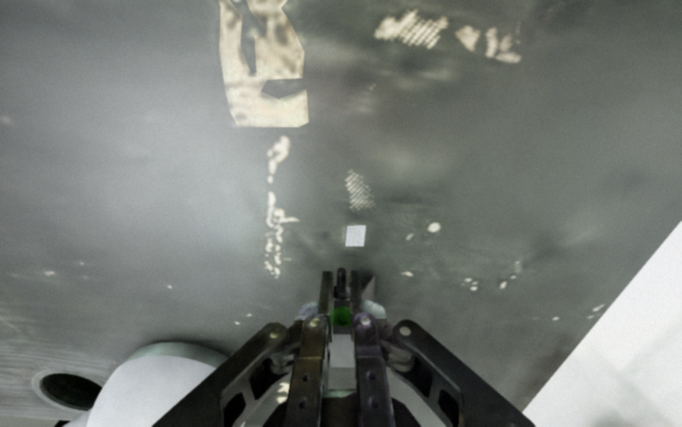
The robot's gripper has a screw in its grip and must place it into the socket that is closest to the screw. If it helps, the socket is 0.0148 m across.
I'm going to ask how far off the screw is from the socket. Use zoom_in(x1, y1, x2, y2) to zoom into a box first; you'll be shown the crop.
zoom_in(310, 260, 410, 360)
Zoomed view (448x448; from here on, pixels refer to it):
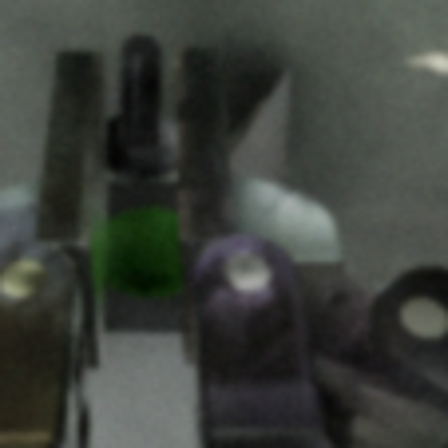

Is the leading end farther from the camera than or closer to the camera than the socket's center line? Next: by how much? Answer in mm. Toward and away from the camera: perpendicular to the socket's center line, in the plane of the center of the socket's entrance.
2 mm farther
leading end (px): (138, 165)
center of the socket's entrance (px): (149, 250)
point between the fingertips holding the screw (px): (140, 101)
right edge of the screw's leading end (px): (176, 165)
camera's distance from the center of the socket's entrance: 18.8 cm
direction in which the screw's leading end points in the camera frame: [-0.02, 0.93, 0.37]
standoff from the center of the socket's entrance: 15 mm
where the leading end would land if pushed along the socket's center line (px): (139, 239)
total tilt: 4 degrees
